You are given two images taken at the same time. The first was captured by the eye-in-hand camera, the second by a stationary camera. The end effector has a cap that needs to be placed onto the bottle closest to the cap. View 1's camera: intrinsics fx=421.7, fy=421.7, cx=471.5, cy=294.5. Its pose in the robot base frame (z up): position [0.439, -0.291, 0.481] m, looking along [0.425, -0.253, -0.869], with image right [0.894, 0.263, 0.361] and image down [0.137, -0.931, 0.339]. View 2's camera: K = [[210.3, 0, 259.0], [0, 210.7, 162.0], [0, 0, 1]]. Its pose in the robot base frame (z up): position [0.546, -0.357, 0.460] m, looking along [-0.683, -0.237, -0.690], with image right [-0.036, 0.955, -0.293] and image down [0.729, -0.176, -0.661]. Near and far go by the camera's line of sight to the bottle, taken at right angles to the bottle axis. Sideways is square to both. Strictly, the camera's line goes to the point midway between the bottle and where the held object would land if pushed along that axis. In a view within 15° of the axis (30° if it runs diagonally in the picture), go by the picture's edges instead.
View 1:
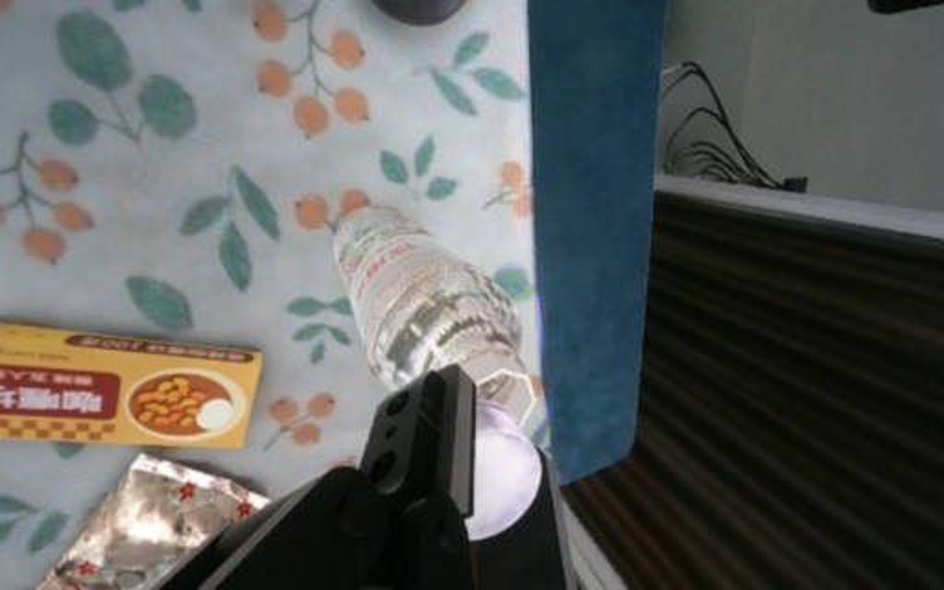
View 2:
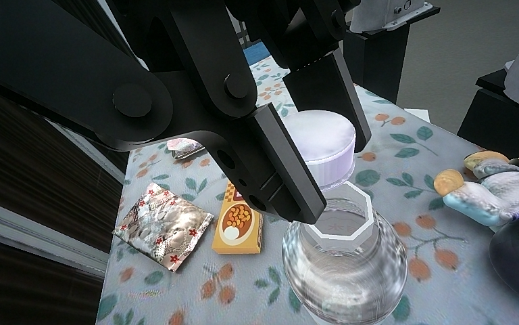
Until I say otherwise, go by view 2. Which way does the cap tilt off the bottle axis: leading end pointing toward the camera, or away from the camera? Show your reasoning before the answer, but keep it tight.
Leading end at x=309, y=161
10 mm back along its center line: x=307, y=140
If it were straight, that would be at x=305, y=142
The difference has a component of 1.6 px away from the camera
At about 1.94 px/mm, that's 1.6 / 1.94 = 0.8 mm
Its back end leans asin(0.8 / 10) = 5° that way, so its leading end points toward the camera
=> Toward
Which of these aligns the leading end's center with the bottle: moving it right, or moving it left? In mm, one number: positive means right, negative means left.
6.9
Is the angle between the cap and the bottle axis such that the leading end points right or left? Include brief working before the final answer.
Leading end at x=309, y=161
10 mm back along its center line: x=307, y=140
If it were straight, that would be at x=305, y=142
The difference has a component of 2.1 px right
At about 2.95 px/mm, that's 2.1 / 2.95 = 0.7 mm
Its back end leans asin(0.7 / 10) = 4° that way, so its leading end points left
=> Left
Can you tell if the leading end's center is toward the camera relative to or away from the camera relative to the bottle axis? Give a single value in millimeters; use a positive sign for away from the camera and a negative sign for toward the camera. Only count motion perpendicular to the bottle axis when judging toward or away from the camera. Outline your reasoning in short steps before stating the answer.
View 2: leading end at x=309, y=161, bottle at x=335, y=207
View 1: leading end at x=466, y=453, bottle at x=498, y=407
Let g be the gap along the axis, d the offset away from view 2's camera, and s the offset to the right in view 2
s ≈ -6.9 mm
In view 2 it looks 16.9 mm out along the axis: 0.5 g + 0.86 d + 0.07 s = 16.9
In view 1 it looks 4.4 mm out along the axis: 0.68 g - 0.56 d - 0.47 s = 4.4
Solving: g = 12.4 mm, d = 13.0 mm
=> 13.0
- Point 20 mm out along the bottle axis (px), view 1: x=530, y=451
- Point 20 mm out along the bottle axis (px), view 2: x=332, y=173
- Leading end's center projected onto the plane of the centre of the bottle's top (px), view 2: x=313, y=181
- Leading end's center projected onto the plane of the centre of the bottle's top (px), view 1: x=451, y=424
